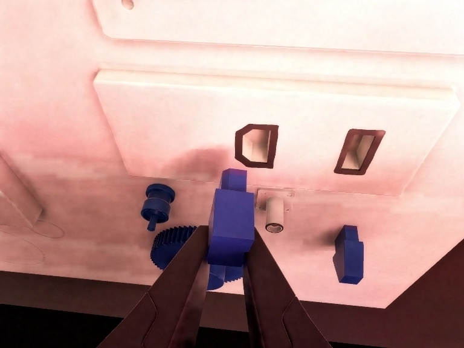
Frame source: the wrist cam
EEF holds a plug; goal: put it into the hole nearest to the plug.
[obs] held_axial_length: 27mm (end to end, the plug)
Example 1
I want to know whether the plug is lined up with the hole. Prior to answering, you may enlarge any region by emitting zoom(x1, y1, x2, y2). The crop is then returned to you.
zoom(160, 70, 370, 280)
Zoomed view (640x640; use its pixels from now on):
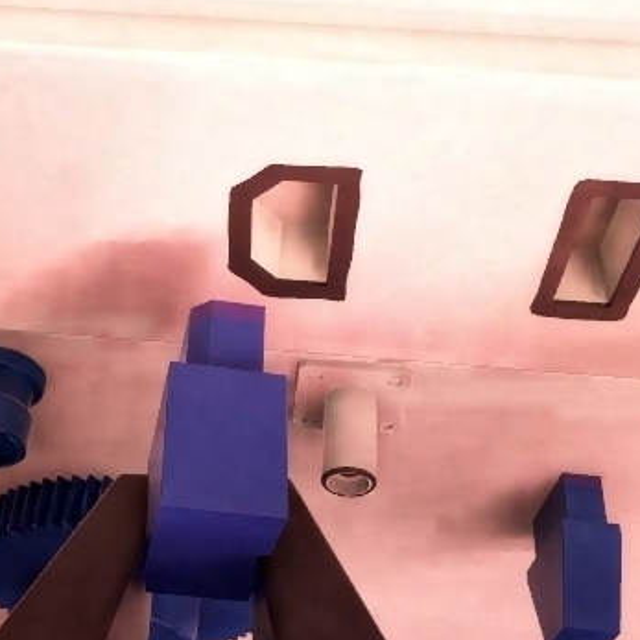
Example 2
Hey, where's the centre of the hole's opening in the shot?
(291, 236)
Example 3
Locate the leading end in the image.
(217, 344)
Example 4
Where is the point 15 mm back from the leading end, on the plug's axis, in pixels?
(212, 458)
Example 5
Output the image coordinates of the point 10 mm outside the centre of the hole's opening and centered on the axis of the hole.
(286, 298)
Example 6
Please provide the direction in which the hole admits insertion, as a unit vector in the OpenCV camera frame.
[0.10, -0.78, 0.62]
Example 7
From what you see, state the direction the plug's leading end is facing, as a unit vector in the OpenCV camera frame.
[0.03, -0.80, 0.60]
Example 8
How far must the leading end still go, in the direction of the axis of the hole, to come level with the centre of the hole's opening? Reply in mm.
15.4 mm
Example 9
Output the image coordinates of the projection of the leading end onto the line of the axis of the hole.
(283, 334)
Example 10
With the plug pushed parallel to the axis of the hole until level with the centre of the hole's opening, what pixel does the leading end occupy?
(229, 247)
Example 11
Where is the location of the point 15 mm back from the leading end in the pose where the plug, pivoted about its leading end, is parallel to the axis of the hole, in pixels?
(203, 455)
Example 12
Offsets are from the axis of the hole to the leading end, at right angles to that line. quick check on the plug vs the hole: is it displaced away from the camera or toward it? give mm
away from the camera, 3.2 mm
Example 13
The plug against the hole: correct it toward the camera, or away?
toward the camera
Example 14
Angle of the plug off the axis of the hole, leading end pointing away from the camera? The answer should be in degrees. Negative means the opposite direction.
-1
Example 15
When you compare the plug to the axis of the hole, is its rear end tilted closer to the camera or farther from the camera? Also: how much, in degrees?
1 degree farther
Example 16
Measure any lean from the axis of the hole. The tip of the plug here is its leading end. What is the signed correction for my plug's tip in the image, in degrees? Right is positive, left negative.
4°
